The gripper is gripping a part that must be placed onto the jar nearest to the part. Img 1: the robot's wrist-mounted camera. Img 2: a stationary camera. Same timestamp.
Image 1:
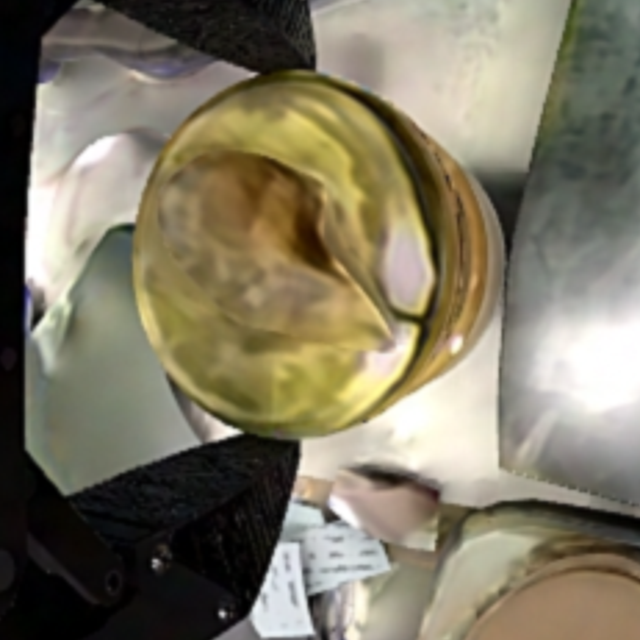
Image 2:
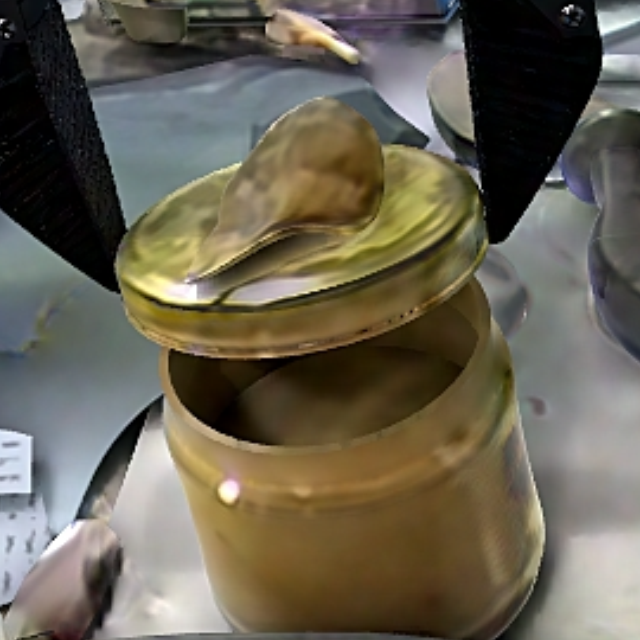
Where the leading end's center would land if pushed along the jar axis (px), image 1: x=319, y=257
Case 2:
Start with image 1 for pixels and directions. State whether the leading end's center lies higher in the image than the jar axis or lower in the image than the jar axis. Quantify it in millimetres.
Higher, 0.1 mm
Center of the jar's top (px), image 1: x=321, y=257
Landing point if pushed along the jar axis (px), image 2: x=320, y=331
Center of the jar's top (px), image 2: x=320, y=331
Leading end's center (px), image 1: x=293, y=255
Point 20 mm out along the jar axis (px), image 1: x=296, y=255
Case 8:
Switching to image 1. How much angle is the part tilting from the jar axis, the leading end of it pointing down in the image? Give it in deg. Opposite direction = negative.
0
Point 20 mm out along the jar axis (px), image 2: x=302, y=264
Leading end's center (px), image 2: x=302, y=259
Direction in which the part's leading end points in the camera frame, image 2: [0.23, 0.90, 0.37]
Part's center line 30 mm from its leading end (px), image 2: x=275, y=139
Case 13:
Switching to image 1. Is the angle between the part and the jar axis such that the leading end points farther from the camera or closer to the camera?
Closer
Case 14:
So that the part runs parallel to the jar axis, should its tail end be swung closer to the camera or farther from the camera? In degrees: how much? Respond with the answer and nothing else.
Closer, 9°
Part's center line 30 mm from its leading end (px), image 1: x=226, y=251
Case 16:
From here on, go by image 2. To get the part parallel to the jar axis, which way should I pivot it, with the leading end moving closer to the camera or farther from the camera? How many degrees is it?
Farther, 9°
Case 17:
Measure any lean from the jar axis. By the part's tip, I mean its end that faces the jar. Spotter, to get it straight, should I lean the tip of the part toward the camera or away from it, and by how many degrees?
Away from the camera, 9°
